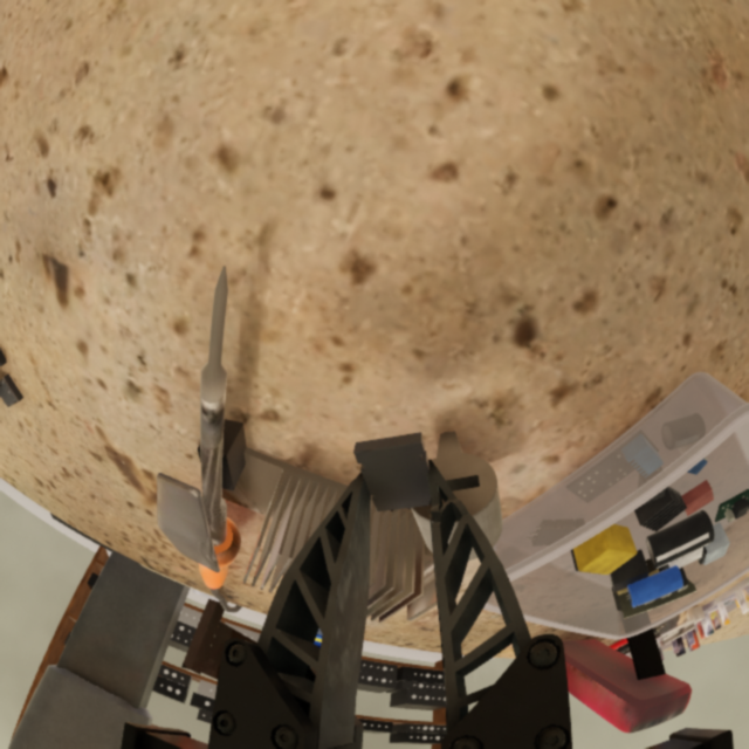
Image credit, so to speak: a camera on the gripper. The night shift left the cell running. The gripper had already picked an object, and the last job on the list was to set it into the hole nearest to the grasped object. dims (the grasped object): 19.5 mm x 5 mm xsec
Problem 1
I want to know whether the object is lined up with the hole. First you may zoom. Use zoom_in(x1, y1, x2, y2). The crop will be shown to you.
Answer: zoom_in(310, 410, 510, 610)
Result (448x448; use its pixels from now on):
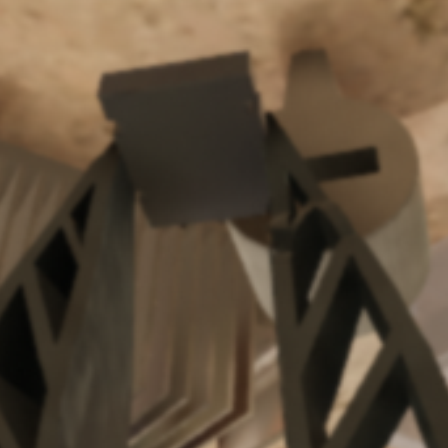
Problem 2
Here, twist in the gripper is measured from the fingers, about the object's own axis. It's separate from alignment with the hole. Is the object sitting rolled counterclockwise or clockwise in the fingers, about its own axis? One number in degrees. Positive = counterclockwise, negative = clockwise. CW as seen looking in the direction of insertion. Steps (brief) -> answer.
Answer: Across its leading end, its midline runs from [177, 227] to [265, 217]
Square in the fingers, that would run from [177, 227] to [265, 217]
So it's rolled about 0°
So: 0
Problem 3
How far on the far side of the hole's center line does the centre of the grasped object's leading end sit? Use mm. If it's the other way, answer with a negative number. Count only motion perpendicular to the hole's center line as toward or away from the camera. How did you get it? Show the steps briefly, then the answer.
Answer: Leading end at [220, 222], hole at [316, 169]
Gap along the axis ≈ 8.7 mm
Pushed straight in, it lands at [234, 255]
Its miss has a component of 54.7 px to the near side
Scale that way ≈ 4.91 px/mm
Offset = 54.7 / 4.91 = 11.1 mm
So: -11.1
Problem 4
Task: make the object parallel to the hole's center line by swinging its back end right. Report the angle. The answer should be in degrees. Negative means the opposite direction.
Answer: -3
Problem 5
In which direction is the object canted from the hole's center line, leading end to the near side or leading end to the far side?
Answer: near side
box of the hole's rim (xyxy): [255, 145, 379, 192]
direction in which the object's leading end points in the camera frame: [0.26, 0.86, 0.43]
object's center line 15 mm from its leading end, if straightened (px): [193, 157]
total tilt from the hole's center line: 5°
